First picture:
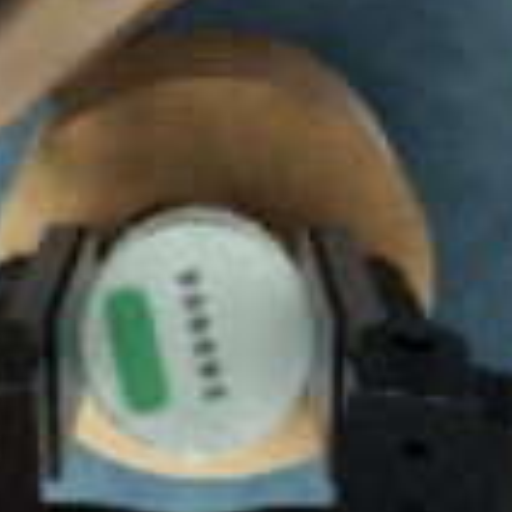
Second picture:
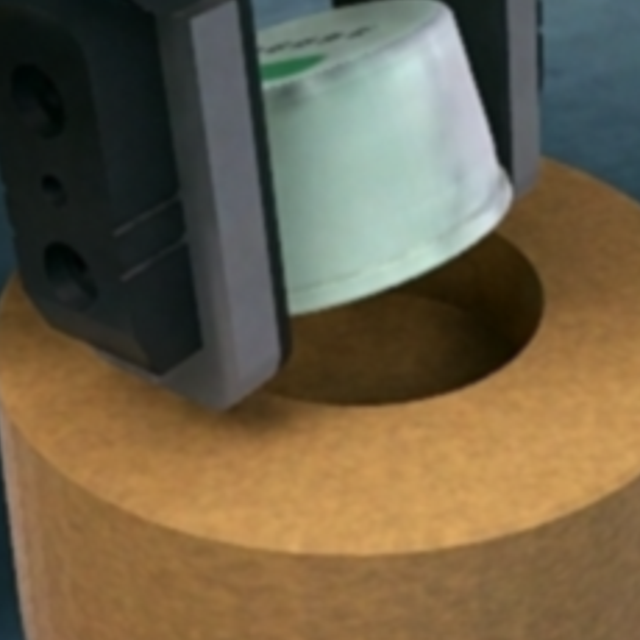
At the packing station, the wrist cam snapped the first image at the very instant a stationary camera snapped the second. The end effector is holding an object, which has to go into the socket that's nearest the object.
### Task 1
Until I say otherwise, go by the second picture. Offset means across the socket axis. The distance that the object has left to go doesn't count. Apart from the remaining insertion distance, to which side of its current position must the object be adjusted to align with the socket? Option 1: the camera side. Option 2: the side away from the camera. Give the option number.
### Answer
2

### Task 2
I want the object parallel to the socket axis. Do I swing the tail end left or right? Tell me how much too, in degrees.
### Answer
Right, 16.7 degrees

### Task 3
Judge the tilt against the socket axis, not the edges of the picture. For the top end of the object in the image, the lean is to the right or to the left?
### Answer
left

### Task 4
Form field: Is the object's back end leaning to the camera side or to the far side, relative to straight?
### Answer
The back end leans 12.9° to the far side.

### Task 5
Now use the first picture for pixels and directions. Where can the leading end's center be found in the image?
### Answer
(197, 314)

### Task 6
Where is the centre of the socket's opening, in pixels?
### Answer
(210, 293)

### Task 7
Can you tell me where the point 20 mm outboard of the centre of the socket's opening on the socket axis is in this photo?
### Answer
(213, 361)

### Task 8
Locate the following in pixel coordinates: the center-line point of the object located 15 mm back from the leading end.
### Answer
(195, 331)

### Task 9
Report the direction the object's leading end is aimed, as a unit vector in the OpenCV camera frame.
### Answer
[0.02, 0.07, 1.00]

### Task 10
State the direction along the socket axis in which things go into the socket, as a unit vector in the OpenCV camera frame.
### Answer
[0.00, -0.29, 0.96]

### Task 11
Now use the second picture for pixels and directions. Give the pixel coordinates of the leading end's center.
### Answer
(347, 241)

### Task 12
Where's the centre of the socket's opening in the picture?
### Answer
(363, 292)

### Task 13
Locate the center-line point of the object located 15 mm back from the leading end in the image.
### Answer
(302, 99)

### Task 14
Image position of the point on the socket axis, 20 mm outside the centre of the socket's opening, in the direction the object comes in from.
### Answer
(364, 116)

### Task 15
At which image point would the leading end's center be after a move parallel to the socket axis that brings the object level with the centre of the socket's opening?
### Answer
(347, 301)

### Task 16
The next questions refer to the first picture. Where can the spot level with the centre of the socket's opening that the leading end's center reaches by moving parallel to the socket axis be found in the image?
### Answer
(197, 292)
